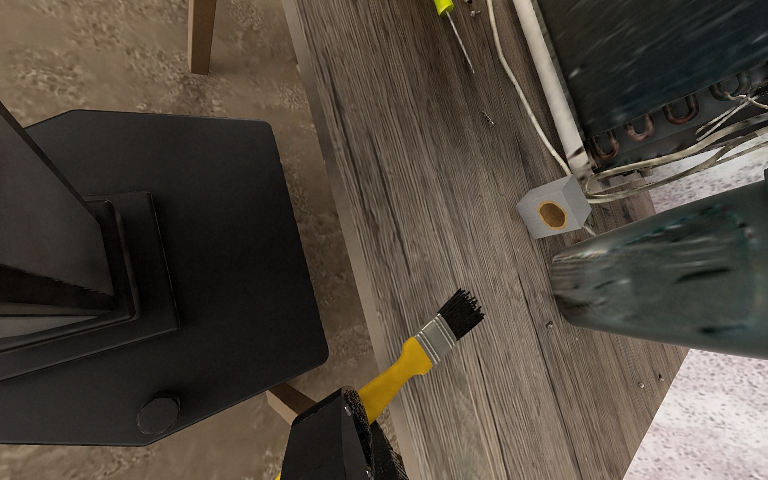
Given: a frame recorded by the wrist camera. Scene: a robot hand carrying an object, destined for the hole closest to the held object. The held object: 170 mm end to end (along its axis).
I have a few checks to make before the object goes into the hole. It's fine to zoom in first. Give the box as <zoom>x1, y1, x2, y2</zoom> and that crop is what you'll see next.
<zoom>270, 60, 650, 440</zoom>
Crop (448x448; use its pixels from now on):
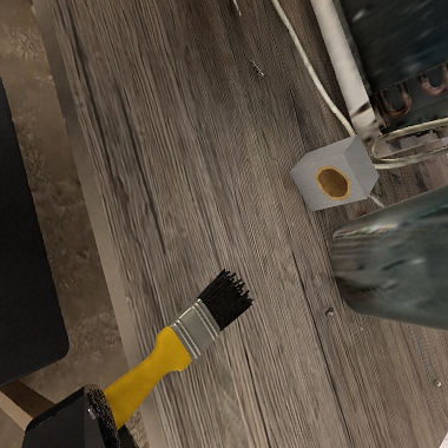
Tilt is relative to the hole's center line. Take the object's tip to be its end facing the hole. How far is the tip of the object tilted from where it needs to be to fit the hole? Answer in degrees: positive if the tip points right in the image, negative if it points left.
+7°
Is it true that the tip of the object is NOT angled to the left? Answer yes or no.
yes
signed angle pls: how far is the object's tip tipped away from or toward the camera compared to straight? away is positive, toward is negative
-7°
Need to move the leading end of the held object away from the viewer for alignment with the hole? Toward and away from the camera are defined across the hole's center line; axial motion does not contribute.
yes
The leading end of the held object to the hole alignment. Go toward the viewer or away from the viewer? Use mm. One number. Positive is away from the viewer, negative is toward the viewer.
+9.6
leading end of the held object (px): (238, 285)
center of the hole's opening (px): (333, 182)
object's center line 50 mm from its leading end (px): (187, 335)
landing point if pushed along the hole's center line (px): (327, 169)
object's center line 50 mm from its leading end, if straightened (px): (197, 339)
